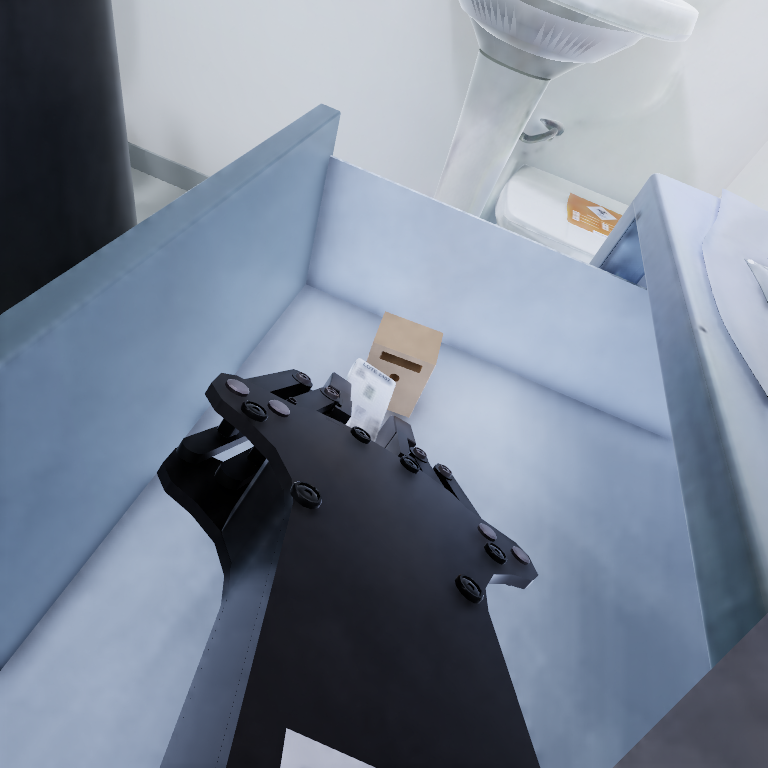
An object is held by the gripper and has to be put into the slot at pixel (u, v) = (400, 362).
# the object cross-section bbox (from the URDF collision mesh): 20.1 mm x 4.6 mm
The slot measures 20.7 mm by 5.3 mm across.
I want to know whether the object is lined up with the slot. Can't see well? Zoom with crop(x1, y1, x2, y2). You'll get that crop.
crop(330, 270, 510, 450)
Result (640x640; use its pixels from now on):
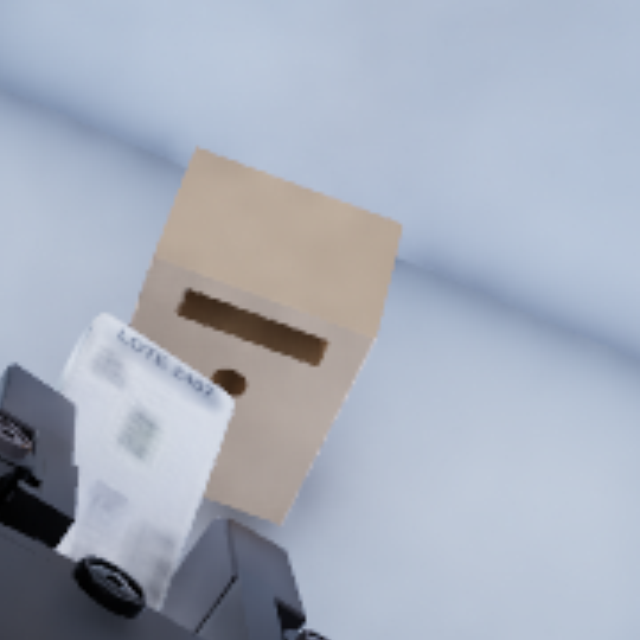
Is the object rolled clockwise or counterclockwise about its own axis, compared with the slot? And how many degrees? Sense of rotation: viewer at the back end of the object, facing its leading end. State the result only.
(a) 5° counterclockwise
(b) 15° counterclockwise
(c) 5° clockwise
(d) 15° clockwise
d
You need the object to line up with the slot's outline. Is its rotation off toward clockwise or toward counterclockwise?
It's off toward clockwise.
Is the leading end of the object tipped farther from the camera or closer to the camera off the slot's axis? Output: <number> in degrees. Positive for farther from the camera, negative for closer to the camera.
6
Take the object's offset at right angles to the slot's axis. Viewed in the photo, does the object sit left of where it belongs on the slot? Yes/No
Yes
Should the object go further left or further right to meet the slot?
right
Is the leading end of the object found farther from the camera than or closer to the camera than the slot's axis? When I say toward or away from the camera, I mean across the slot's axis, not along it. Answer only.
Closer
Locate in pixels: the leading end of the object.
[161, 364]
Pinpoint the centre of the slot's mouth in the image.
[252, 327]
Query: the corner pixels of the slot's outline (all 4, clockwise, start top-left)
[184, 287], [330, 341], [318, 367], [174, 314]
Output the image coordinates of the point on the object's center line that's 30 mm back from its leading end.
[92, 525]
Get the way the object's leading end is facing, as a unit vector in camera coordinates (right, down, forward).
[0.23, -0.60, 0.77]
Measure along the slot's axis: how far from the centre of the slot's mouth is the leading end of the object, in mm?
21.3 mm
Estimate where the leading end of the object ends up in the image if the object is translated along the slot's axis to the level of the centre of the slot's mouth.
[200, 255]
